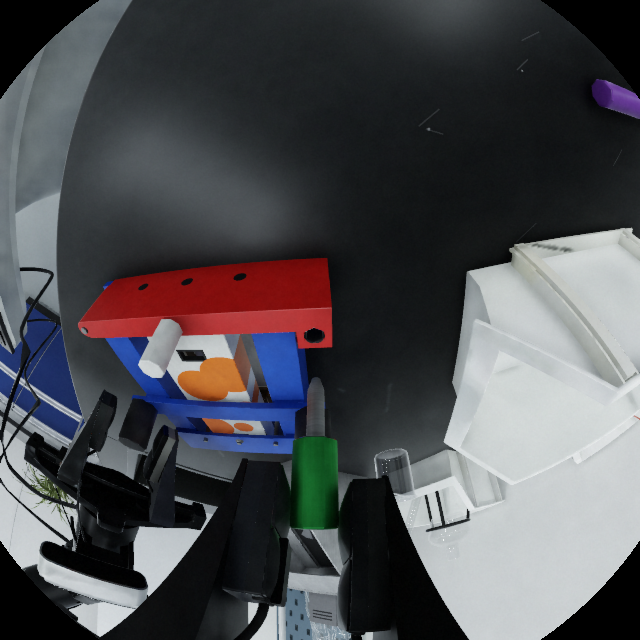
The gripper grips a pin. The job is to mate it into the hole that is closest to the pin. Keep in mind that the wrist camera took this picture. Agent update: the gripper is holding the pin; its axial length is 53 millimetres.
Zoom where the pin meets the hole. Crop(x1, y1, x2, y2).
crop(150, 300, 380, 530)
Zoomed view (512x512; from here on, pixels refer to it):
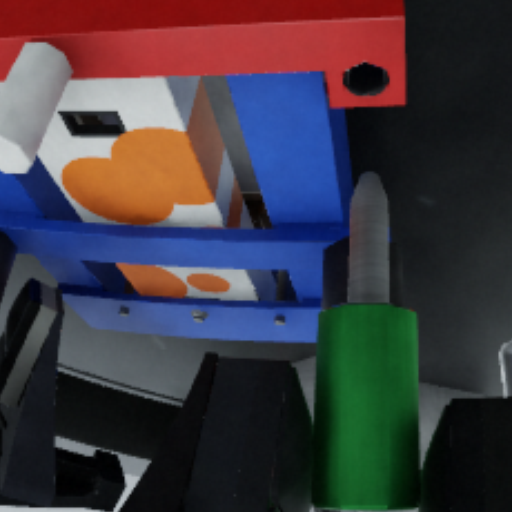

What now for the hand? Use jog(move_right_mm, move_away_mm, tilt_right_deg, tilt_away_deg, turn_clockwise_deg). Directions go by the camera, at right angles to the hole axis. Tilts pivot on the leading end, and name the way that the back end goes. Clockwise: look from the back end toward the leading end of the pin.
jog(-0.5, 4.6, 1, -6, 0)

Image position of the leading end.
x=369, y=175

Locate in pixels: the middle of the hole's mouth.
x=365, y=81

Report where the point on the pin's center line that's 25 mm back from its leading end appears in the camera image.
x=368, y=320

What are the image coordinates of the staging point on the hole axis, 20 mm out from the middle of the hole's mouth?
x=366, y=160

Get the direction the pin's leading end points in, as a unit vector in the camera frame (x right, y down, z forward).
[0.00, -0.74, 0.67]

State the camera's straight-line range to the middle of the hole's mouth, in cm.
12.0 cm

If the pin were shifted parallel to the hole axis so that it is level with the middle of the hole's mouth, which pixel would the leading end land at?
x=368, y=64

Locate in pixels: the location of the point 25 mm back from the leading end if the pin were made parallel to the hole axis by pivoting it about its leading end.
x=372, y=314
